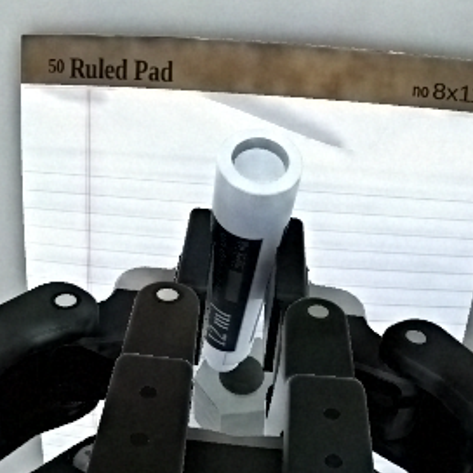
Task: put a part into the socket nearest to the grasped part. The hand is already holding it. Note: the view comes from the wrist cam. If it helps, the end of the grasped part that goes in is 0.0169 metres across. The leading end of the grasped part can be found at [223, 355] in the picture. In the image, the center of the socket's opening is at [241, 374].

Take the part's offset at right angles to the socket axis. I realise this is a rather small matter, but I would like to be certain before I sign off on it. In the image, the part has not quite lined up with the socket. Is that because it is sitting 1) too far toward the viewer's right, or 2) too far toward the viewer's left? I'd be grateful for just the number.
2
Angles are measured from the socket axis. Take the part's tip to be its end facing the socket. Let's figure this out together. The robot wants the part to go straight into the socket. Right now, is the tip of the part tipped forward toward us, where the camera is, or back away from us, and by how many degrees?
Back away from us, 6 degrees.
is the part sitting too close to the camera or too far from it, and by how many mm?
too close to the camera, 10.5 mm
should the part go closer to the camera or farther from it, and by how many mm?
farther from the camera, 10.5 mm
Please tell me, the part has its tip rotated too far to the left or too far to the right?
Too far to the left.
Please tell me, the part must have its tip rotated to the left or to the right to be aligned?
To the right.
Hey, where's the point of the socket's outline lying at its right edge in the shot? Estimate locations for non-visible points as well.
[264, 376]
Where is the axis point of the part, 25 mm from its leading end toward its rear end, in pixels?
[229, 325]
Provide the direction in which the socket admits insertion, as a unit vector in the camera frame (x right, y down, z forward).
[0.02, 0.69, 0.72]
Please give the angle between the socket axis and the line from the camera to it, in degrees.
27
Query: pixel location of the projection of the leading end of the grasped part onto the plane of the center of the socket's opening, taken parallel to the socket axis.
[220, 396]
